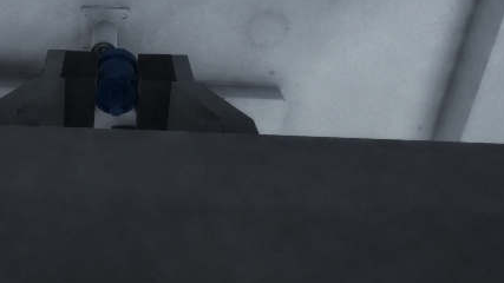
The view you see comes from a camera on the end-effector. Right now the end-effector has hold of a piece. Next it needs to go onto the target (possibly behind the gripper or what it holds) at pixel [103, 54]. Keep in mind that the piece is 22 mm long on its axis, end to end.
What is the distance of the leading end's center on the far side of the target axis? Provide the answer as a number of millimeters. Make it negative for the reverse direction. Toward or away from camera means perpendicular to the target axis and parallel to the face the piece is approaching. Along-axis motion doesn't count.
+2

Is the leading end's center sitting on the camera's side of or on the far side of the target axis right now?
Far side

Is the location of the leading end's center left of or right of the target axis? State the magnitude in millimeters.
Right, 4 mm

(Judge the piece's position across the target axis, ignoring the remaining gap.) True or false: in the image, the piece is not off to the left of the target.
True

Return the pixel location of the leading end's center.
(115, 67)

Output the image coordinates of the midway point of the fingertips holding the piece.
(116, 70)

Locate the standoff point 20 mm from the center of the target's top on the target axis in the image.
(102, 91)

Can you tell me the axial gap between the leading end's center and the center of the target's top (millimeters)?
5 mm

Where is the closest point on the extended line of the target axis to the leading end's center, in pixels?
(103, 62)

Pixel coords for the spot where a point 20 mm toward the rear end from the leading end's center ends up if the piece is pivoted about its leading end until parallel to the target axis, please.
(115, 107)

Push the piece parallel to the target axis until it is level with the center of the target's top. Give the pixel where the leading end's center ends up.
(115, 59)
